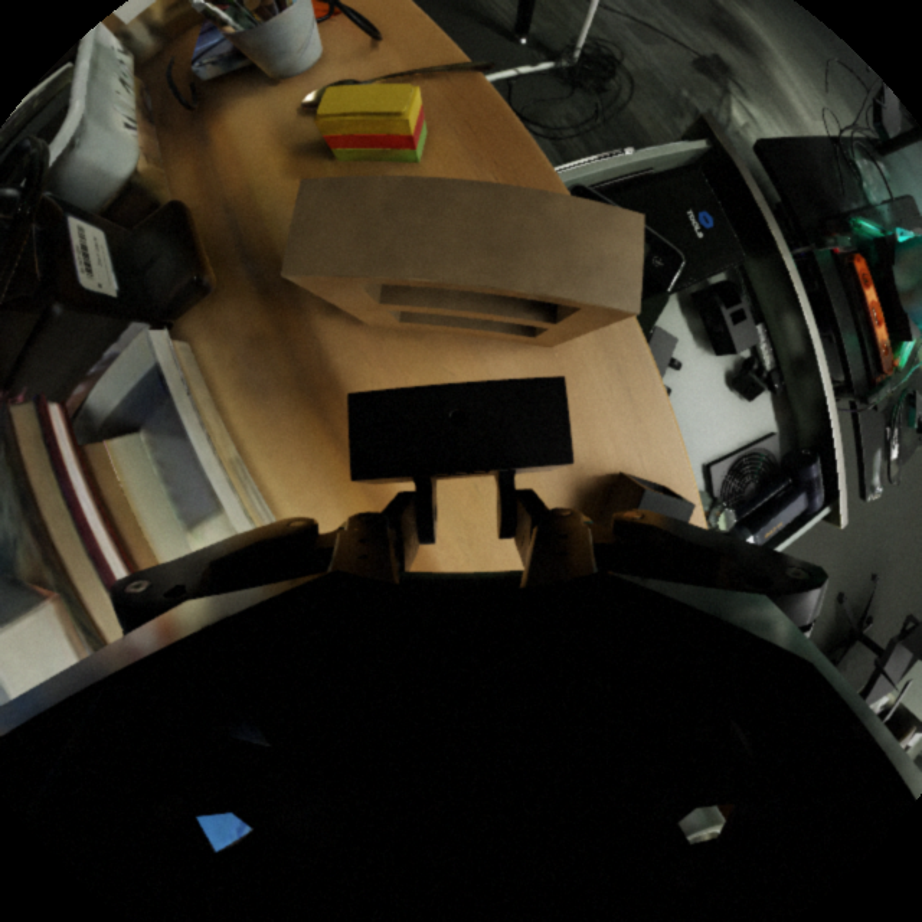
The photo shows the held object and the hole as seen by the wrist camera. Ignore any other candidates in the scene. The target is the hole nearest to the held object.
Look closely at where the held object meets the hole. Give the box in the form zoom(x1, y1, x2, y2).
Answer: zoom(240, 220, 670, 650)
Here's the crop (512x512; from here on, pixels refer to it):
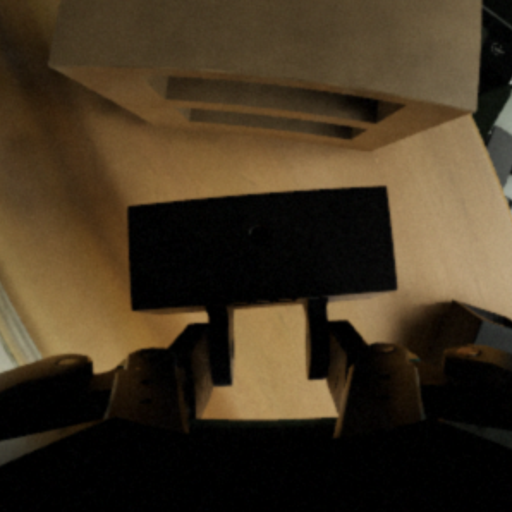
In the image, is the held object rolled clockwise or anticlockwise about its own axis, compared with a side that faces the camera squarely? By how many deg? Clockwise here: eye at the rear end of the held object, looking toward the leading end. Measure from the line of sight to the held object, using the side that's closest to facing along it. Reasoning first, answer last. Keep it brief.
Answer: Across its leading end, its midline runs from (141, 219) to (373, 201)
Square to the camera, that would run from (141, 219) to (373, 202)
So it's rolled about 0°
Final answer: 0°
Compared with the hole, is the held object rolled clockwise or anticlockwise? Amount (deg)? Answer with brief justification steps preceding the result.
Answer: Across its leading end, its midline runs from (141, 219) to (373, 201)
Matched to the hole, that would run from (141, 219) to (373, 202)
So it's rolled about 0°
Final answer: 0°
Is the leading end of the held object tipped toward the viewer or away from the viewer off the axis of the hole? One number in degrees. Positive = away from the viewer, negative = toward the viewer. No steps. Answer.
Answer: +17
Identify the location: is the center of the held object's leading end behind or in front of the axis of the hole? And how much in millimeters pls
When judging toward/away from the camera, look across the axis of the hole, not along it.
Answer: Hard to tell from this view: probably between 6.0 mm in front and 6.0 mm behind. A closer look or another angle would help.
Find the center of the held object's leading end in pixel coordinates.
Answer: (257, 209)
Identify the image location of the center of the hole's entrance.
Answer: (271, 97)
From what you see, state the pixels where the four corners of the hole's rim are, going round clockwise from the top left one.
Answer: (136, 74), (406, 105), (376, 123), (165, 99)
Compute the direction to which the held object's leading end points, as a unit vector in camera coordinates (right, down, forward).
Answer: [-0.08, -0.99, 0.09]
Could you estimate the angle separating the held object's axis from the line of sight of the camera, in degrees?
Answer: 75°
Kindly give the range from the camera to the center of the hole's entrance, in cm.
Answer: 15.6 cm
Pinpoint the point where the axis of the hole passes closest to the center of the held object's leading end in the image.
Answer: (257, 208)
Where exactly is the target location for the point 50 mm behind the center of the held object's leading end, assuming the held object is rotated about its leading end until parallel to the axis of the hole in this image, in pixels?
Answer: (240, 356)
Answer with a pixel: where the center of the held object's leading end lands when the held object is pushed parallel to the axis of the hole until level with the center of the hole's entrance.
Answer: (270, 96)
